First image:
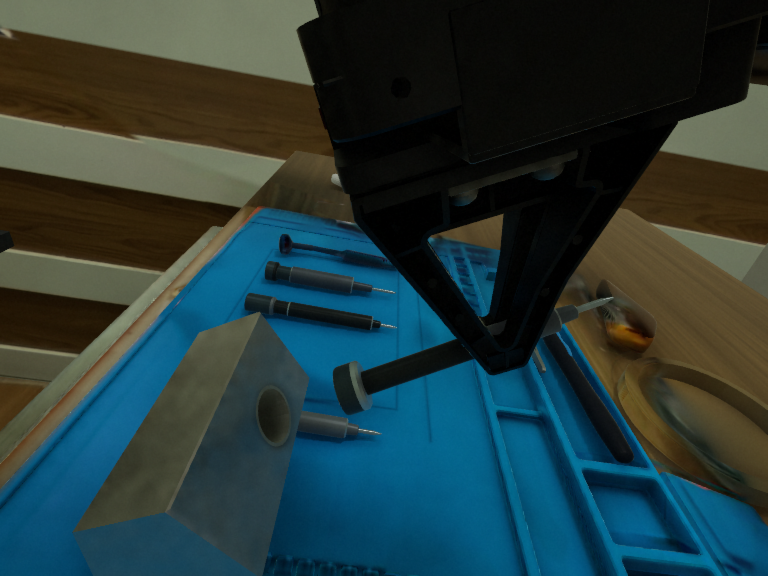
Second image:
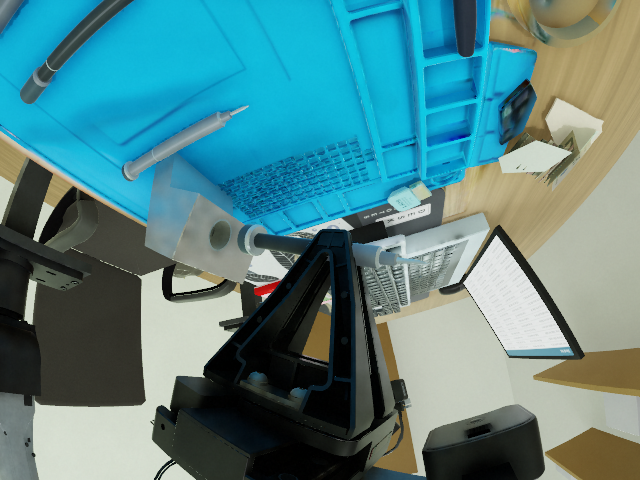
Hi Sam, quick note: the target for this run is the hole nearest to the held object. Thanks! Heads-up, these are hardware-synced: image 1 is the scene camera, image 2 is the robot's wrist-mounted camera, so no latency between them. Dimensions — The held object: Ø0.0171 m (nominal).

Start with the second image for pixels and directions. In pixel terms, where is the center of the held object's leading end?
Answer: [247, 238]
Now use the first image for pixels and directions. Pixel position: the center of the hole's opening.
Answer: [274, 414]
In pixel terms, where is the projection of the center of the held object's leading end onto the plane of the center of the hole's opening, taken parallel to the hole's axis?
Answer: [280, 408]
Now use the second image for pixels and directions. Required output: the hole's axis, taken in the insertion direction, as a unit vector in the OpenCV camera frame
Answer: [-0.89, -0.24, 0.38]
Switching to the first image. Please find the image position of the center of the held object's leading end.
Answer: [340, 391]
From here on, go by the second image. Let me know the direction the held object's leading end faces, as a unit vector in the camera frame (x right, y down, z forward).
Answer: [-0.85, -0.10, 0.51]
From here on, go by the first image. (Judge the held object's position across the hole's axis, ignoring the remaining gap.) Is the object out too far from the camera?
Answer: Yes
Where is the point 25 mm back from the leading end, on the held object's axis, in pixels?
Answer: [408, 368]
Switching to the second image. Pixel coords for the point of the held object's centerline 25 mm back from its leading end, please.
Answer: [281, 243]
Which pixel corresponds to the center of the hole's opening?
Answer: [220, 235]
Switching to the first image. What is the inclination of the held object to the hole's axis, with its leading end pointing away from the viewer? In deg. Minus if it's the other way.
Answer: -10.3
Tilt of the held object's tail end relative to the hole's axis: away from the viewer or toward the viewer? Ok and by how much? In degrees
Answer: away, 10.3°
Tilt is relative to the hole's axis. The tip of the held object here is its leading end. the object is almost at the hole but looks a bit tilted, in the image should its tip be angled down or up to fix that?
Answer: its tip should be angled up.
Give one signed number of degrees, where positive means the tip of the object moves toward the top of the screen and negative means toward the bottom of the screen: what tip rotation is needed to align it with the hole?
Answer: 3.6
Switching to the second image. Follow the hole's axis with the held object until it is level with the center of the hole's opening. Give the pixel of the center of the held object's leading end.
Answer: [217, 229]
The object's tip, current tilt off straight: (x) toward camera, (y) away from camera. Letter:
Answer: y
